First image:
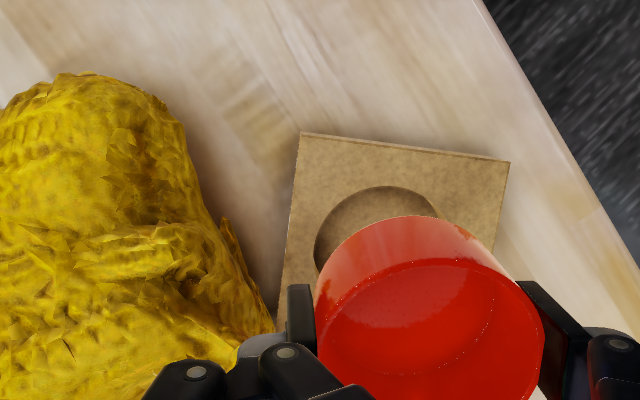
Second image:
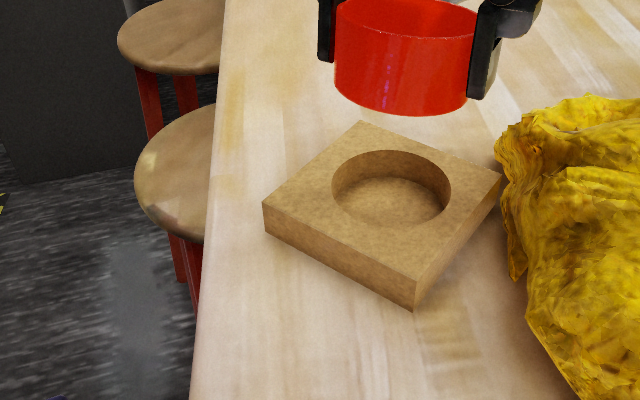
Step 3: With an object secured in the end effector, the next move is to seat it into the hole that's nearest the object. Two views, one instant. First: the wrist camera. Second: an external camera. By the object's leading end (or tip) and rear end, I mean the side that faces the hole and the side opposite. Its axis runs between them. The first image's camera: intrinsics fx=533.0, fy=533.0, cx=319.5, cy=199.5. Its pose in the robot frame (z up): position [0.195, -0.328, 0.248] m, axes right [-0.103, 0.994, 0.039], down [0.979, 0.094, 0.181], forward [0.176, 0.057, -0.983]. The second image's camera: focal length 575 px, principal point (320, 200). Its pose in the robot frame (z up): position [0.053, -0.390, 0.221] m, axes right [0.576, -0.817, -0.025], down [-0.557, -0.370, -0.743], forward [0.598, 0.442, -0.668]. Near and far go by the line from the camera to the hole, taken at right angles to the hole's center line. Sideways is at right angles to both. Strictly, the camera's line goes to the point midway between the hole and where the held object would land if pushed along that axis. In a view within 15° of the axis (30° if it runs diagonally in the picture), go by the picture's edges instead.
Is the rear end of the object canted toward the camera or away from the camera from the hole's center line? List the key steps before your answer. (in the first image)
Leading end at (406, 299)
30 mm back along its center line: (426, 357)
If it were straight, that would be at (428, 340)
The difference has a component of 14.8 px away from the camera
At about 3.42 px/mm, that's 14.8 / 3.42 = 4.3 mm
Its rear end leans asin(4.3 / 30) = 8° that way, so its leading end points toward the camera
Final answer: away
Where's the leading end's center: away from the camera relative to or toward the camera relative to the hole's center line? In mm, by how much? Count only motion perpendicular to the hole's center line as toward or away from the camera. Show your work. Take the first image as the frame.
The first image: leading end at (406, 299), hole at (384, 256)
The second image: leading end at (400, 89), hole at (390, 185)
Let g be the gap along the axis, d the offset away from the first image's camera, and s the offset to the right in the first image
s ≈ -0.6 mm
In the first image it looks 15.5 mm out along the axis: 0.32 g + 0.95 d = 15.5
In the second image it looks 43.2 mm out along the axis: 0.76 g + 0.64 d - 0.09 s = 43.2
Solving: g = 60.1 mm, d = -3.9 mm
Final answer: toward, 3.9 mm
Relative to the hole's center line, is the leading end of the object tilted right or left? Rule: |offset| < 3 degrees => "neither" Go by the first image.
right
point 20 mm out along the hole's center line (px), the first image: (392, 270)
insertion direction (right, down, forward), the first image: [-0.04, -0.18, 0.98]
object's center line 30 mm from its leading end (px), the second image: (410, 21)
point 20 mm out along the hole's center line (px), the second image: (392, 155)
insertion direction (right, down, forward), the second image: [0.02, 0.74, 0.67]
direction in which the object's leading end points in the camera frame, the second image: [-0.07, 0.83, 0.55]
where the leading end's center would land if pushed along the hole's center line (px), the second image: (392, 190)
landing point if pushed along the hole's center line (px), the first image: (378, 249)
